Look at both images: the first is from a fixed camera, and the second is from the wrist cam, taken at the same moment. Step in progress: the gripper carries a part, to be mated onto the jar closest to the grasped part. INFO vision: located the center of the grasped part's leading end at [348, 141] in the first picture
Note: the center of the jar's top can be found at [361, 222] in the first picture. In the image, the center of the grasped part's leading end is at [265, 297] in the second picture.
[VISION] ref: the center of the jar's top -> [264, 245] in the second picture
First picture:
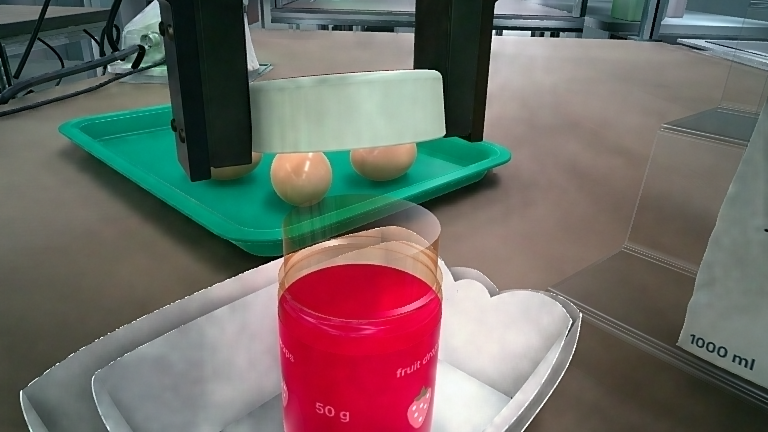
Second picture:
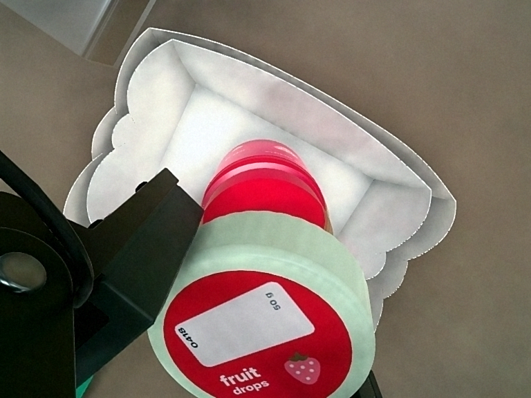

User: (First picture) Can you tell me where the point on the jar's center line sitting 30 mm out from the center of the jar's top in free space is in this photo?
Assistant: [363, 124]
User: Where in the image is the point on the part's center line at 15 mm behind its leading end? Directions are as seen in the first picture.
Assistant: [343, 87]
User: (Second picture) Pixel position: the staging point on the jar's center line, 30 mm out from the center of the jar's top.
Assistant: [268, 294]
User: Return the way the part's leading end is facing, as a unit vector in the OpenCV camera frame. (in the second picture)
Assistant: [0.15, -0.43, 0.89]
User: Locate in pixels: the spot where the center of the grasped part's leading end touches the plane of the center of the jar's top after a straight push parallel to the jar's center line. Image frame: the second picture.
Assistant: [263, 257]
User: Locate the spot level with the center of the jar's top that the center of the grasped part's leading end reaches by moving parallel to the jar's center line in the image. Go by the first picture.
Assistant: [348, 220]
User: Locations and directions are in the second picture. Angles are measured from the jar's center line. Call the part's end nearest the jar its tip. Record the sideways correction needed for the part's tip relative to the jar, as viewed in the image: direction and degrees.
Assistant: Left, 11°
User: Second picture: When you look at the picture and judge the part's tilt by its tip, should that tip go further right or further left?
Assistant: The tip should go further left.
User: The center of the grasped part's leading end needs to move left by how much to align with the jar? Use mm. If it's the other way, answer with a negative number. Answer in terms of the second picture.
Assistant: -0.6
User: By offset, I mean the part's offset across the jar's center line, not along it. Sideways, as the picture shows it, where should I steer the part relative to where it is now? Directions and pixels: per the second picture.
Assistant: Further right
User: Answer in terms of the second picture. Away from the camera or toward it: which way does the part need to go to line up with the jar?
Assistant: toward
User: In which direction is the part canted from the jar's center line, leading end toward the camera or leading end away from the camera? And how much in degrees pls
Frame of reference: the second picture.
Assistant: toward, 8 degrees
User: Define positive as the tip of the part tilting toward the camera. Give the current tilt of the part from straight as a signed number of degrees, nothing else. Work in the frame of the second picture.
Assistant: 8
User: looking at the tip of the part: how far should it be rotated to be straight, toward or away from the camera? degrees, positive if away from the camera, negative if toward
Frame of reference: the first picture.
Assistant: +12°
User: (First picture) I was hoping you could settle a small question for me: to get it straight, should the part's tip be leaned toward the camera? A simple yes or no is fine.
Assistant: No
